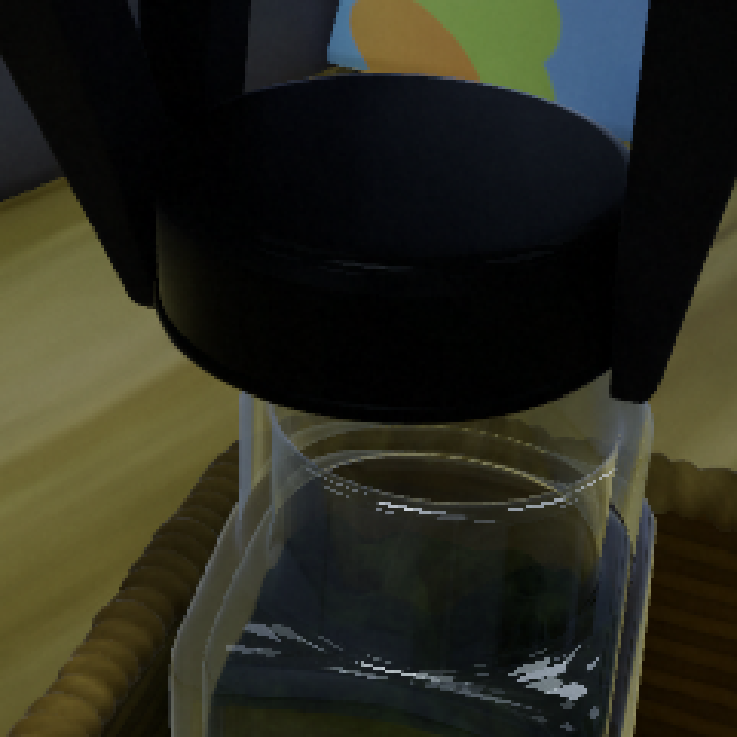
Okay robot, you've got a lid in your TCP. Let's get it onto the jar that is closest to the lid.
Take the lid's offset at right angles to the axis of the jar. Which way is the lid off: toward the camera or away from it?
Away from the camera, 4 mm.
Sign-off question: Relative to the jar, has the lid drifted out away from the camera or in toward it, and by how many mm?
Out away from the camera, 4 mm
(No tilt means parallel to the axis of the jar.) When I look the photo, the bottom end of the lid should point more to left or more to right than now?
left
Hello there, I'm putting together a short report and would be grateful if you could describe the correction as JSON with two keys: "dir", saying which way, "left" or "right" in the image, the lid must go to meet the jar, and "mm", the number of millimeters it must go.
{"dir": "right", "mm": 5}
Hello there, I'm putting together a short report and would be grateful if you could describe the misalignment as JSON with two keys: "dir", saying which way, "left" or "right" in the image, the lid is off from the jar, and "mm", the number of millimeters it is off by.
{"dir": "left", "mm": 5}
